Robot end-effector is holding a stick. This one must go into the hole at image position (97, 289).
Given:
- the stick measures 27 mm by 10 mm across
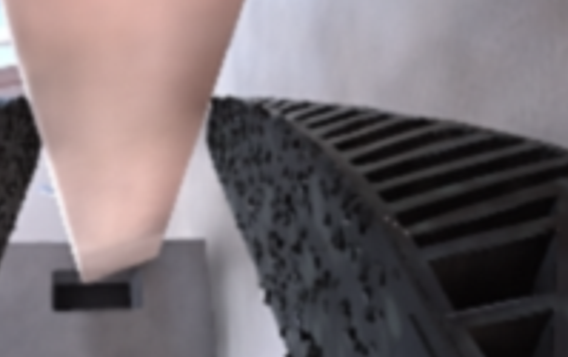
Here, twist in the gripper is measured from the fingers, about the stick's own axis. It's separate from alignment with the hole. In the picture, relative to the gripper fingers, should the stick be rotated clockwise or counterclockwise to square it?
It should be rotated clockwise.

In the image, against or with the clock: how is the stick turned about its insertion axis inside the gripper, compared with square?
against the clock

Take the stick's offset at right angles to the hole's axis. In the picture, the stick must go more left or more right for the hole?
More left

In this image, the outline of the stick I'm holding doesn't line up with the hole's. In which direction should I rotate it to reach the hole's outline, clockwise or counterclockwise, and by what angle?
Clockwise, 17.6°.

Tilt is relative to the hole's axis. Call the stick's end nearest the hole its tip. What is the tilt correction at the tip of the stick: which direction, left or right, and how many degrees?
Left, 5.7°

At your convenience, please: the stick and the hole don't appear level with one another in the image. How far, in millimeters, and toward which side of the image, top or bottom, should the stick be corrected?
Toward the bottom, 10.8 mm
